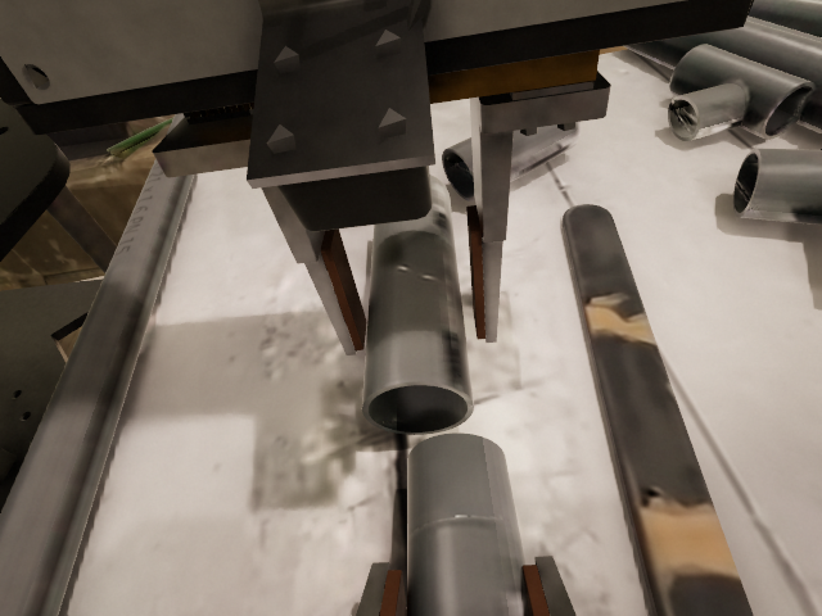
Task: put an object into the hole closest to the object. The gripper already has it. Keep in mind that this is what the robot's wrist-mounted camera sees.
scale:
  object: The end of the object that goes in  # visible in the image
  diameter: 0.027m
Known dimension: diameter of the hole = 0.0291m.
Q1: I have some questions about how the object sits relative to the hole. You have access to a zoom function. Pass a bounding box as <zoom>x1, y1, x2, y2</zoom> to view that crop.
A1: <zoom>280, 266, 630, 616</zoom>
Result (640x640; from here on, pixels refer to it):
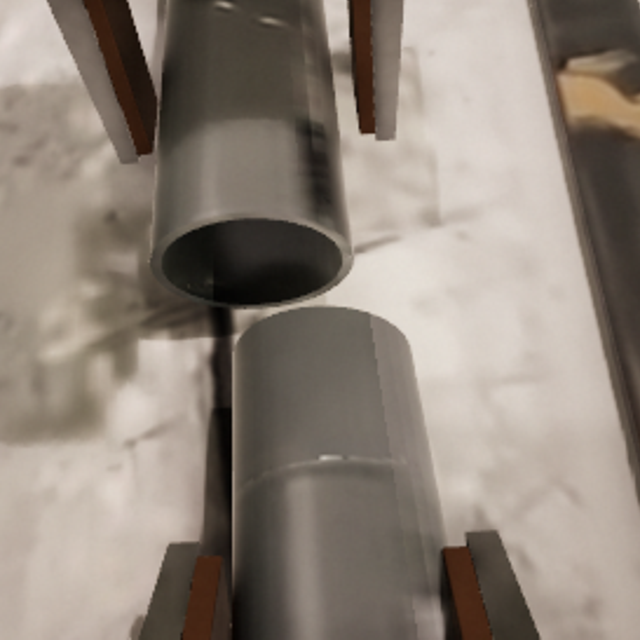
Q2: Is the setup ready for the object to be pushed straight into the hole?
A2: No. Swing the object's tail end 11° to the far side, pivoting on its leading end. Shift the object 10 mm left and 2 mm to the near side. Then push it straight in.
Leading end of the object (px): (322, 358)
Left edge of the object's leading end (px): (232, 360)
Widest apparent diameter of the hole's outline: 181 px
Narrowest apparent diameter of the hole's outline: 85 px
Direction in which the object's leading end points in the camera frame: [0.03, -0.63, 0.78]
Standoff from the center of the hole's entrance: 15 mm
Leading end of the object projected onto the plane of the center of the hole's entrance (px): (314, 264)
